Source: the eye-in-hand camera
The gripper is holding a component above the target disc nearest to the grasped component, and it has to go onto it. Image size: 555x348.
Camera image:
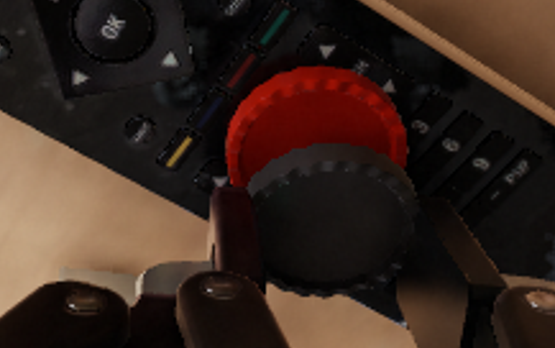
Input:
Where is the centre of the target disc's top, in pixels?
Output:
(316, 160)
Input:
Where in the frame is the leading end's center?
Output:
(325, 212)
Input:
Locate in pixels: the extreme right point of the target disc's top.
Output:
(408, 140)
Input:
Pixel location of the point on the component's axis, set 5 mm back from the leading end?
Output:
(328, 230)
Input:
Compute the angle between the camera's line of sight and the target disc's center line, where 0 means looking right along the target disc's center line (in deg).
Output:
33 degrees
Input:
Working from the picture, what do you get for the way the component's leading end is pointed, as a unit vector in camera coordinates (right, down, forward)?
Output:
[0.05, -0.60, 0.80]
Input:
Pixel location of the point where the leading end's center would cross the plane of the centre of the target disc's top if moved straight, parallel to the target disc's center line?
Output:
(322, 200)
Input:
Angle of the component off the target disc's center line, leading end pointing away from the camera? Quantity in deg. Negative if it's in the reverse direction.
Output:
-5
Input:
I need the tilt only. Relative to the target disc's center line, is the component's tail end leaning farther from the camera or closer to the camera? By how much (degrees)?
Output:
Farther, 5 degrees
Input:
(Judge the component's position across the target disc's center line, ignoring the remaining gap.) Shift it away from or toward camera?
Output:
Toward
